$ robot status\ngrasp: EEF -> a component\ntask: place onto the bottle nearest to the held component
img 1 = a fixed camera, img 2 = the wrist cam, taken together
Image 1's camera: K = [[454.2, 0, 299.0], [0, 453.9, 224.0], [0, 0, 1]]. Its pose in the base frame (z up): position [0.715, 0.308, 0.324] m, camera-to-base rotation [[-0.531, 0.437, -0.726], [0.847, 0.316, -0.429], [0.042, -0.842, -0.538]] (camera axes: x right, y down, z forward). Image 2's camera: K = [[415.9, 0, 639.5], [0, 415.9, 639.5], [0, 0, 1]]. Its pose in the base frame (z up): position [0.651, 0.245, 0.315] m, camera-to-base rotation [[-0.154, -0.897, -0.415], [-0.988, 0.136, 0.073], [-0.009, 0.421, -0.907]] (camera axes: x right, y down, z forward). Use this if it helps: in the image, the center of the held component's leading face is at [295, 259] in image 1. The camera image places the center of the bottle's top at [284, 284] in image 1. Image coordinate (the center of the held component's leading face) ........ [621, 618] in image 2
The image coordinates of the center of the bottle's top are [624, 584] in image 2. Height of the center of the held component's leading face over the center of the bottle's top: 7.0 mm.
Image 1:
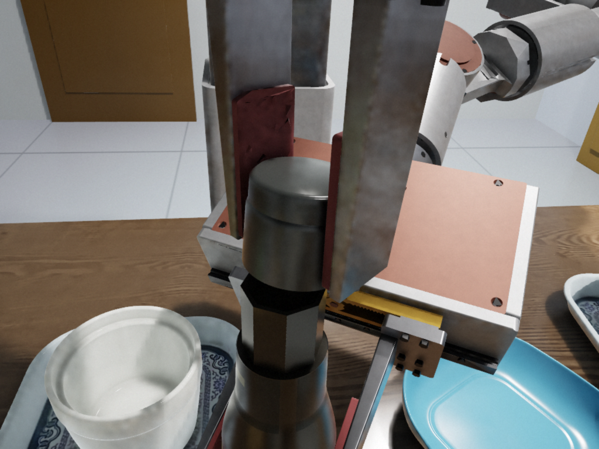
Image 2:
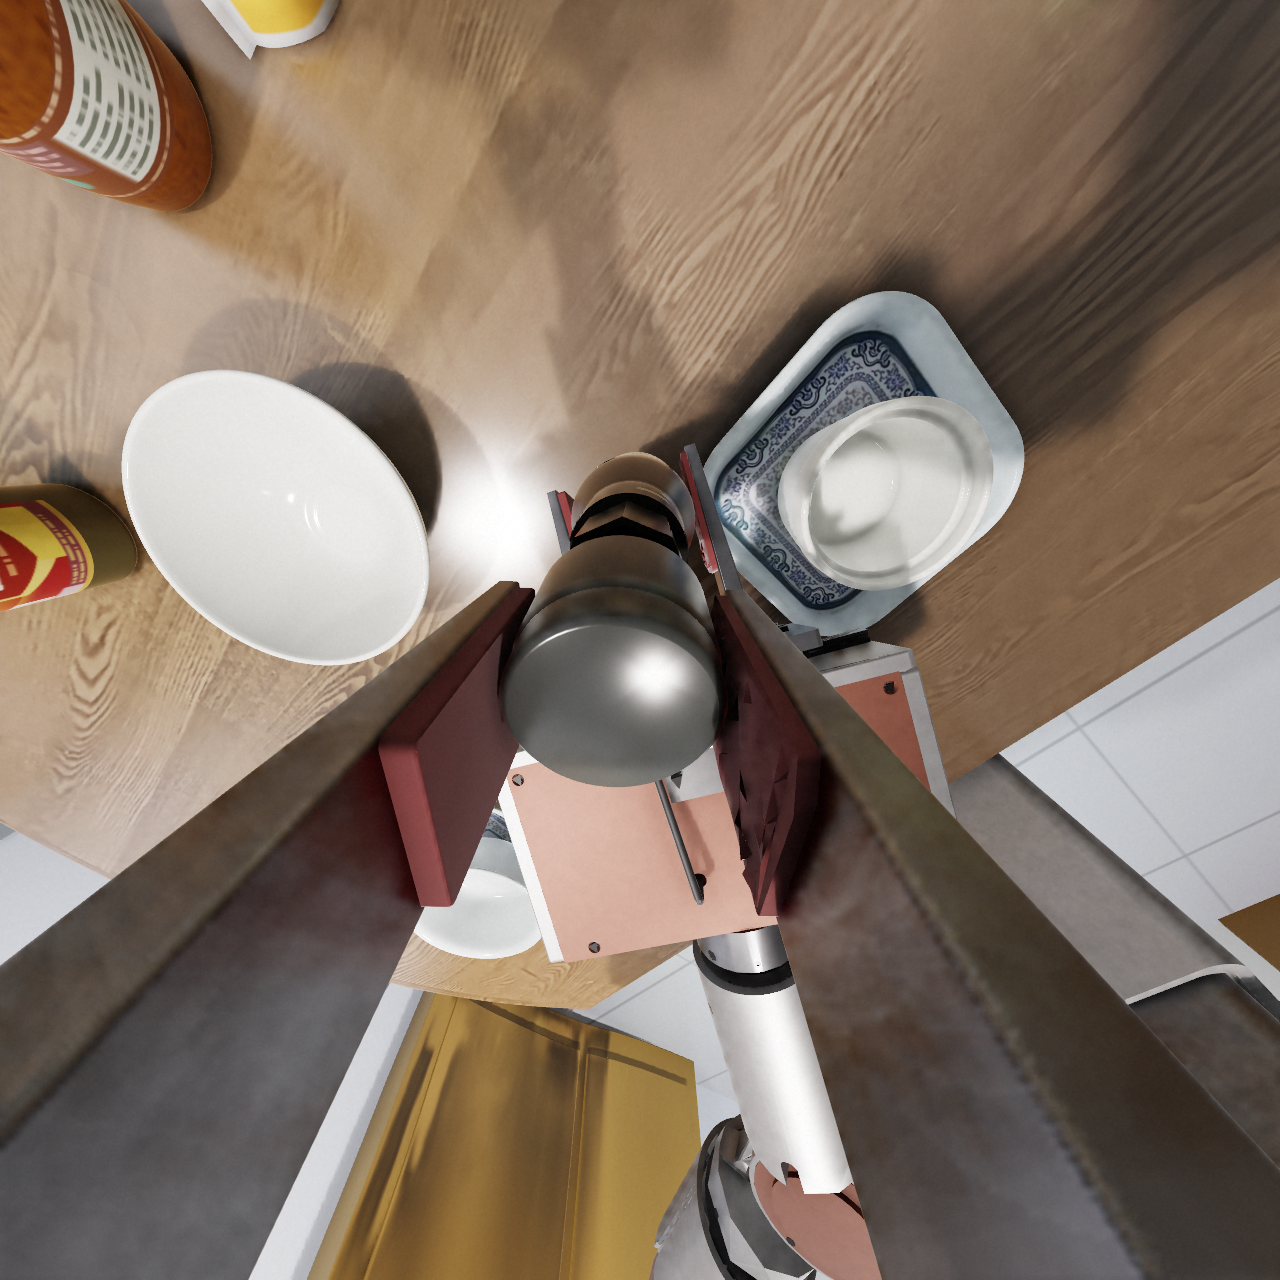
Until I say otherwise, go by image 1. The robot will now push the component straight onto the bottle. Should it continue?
No. Tilt the component's back end 4.2° left and 5.2° closer to the camera, pivoting on its leading end. Move the component 3.0 mm left and 3.1 mm closer to the camera. Then guide it straight on.
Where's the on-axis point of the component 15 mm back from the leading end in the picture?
[301, 214]
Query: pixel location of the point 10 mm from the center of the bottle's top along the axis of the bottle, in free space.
[285, 257]
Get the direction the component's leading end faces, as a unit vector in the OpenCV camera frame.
[-0.11, 0.88, 0.46]
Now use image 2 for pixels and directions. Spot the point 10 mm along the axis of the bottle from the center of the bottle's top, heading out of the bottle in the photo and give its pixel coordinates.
[621, 601]
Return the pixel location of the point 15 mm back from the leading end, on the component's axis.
[617, 664]
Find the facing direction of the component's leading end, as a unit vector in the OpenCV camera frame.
[0.00, -0.52, 0.85]
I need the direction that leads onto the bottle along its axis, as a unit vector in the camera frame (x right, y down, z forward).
[0.01, -0.42, 0.91]
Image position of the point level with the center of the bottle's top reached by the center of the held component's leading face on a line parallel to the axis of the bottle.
[623, 605]
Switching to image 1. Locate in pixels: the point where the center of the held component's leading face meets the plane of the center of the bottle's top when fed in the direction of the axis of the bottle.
[294, 278]
